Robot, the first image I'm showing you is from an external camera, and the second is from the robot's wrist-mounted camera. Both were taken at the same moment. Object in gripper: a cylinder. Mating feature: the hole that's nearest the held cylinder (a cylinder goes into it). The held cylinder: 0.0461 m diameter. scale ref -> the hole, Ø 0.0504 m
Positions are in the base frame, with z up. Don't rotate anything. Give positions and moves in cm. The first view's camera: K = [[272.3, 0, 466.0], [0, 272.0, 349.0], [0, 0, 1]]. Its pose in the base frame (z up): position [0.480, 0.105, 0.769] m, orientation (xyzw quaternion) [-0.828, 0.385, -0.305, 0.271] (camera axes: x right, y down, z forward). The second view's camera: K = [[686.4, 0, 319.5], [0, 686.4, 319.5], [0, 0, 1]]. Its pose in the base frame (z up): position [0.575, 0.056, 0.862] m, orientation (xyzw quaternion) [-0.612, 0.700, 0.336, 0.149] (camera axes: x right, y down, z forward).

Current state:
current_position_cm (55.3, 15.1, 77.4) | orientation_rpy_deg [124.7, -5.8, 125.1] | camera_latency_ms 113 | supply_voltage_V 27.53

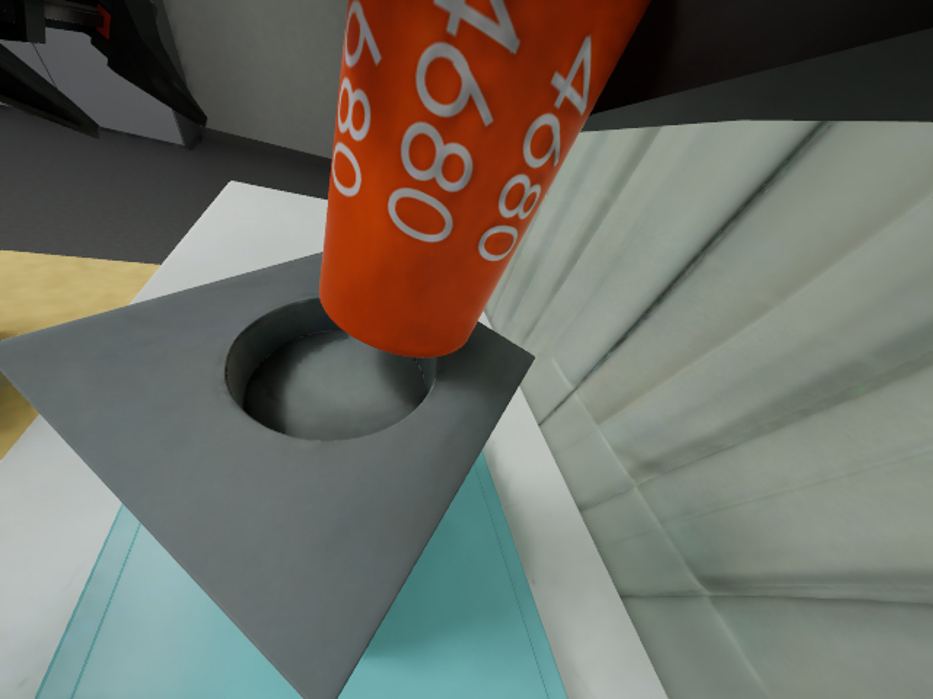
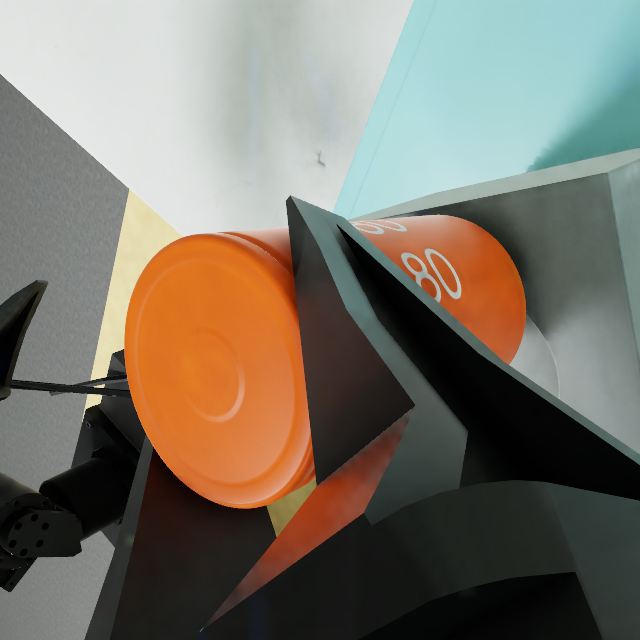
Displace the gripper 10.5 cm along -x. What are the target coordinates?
(44.8, 15.1, 77.4)
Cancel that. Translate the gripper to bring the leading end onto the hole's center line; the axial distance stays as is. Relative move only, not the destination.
(-2.1, 0.0, 0.0)
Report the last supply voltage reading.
27.53 V
